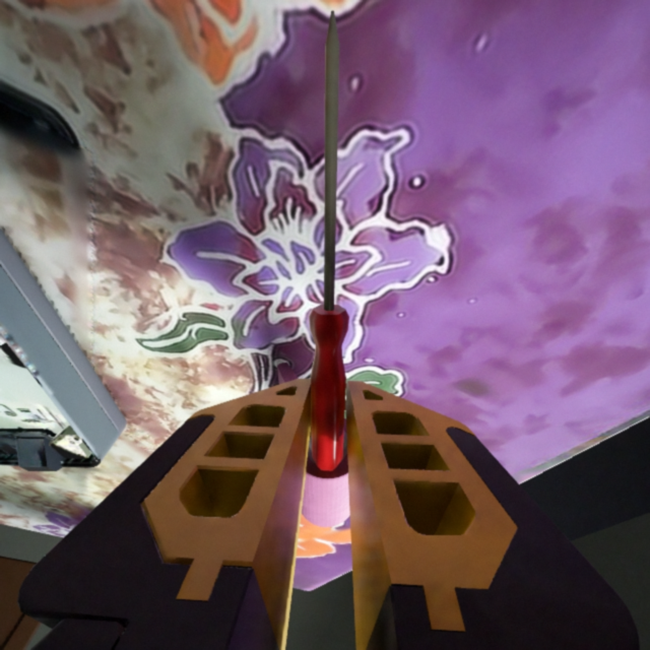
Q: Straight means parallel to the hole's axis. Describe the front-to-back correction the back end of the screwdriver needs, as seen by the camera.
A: Leaning toward the camera

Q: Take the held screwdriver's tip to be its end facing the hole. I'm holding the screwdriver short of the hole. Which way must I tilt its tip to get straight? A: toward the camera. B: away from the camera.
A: B

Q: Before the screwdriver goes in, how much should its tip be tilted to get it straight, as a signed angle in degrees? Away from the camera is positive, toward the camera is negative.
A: +12°

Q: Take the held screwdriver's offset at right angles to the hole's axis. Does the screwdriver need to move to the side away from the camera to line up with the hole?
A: Yes

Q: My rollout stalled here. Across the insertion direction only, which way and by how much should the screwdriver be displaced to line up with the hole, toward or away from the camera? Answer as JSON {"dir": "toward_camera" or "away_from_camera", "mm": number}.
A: {"dir": "away_from_camera", "mm": 9.5}

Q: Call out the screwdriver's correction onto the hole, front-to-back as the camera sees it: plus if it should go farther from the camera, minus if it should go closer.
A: +9.5 mm
